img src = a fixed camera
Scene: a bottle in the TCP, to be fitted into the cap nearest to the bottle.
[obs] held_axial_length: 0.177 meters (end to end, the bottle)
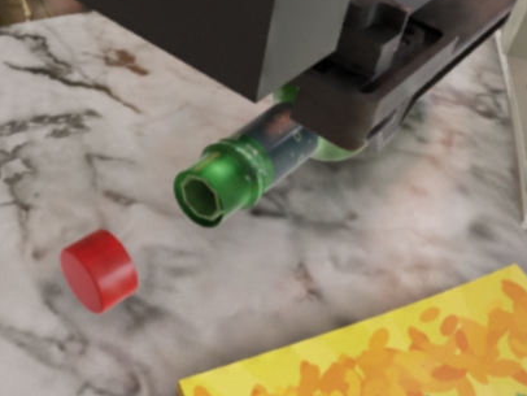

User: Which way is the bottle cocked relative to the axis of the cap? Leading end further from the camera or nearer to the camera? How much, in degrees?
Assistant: 5° nearer
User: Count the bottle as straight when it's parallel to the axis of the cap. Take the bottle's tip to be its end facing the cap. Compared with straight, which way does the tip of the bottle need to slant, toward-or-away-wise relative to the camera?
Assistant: Away from the camera
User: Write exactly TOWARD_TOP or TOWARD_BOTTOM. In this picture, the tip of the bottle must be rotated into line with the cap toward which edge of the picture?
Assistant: TOWARD_TOP
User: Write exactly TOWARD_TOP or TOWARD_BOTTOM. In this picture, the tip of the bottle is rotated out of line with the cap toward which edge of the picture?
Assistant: TOWARD_BOTTOM
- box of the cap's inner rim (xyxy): [94, 229, 137, 291]
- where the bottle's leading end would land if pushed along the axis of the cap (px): [115, 248]
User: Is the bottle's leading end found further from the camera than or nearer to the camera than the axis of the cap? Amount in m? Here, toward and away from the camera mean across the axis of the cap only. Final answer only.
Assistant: 0.0050 m nearer
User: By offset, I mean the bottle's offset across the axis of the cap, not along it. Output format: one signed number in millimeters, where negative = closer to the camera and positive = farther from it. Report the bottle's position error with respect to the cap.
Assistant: -5.0
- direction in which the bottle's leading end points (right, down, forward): [-0.65, 0.46, -0.60]
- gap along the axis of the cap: 0.0356 m
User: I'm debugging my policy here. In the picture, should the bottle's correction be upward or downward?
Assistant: Downward
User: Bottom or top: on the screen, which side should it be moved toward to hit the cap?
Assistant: bottom
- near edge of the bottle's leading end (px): [214, 188]
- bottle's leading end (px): [197, 199]
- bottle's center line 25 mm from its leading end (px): [241, 167]
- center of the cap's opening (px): [115, 260]
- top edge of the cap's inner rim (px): [97, 230]
